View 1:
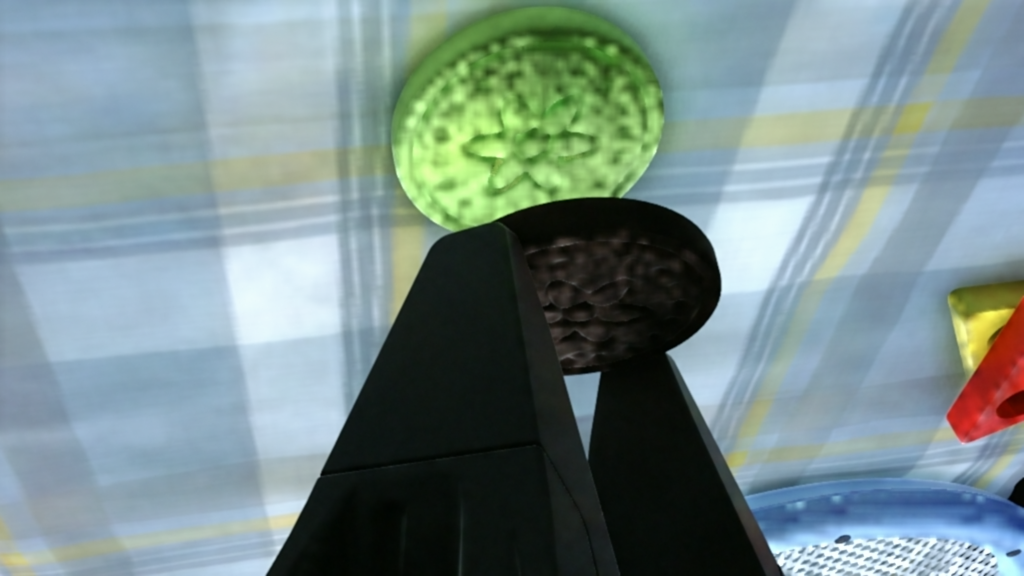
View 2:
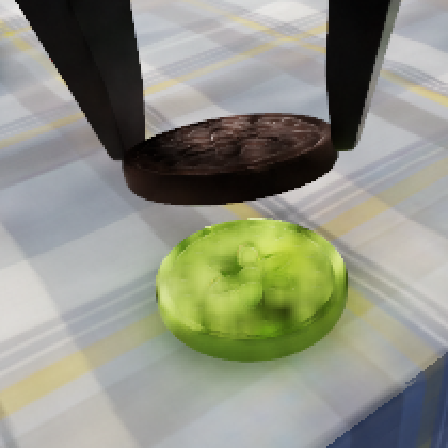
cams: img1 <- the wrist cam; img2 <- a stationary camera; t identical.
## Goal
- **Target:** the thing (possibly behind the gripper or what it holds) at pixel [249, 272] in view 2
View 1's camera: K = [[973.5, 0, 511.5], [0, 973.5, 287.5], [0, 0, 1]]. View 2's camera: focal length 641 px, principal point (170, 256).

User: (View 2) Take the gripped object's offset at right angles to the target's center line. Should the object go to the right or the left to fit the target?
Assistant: It should go to the right.
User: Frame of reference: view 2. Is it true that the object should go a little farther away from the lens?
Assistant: No
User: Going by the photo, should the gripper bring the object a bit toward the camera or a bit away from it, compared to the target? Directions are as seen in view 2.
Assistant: A bit toward the camera, 2 mm.
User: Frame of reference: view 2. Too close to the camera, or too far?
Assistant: Too far.
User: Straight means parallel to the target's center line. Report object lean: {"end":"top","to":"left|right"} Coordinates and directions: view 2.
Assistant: {"end":"top","to":"left"}
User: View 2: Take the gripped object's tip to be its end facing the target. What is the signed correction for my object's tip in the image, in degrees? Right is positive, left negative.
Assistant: -4°
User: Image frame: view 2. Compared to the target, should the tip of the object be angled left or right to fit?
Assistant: Left.
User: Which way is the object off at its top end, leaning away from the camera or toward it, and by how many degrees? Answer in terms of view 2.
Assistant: Away from the camera, 12°
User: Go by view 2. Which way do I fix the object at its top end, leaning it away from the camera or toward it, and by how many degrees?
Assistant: Toward the camera, 12°
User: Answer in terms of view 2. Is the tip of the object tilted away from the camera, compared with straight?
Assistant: No
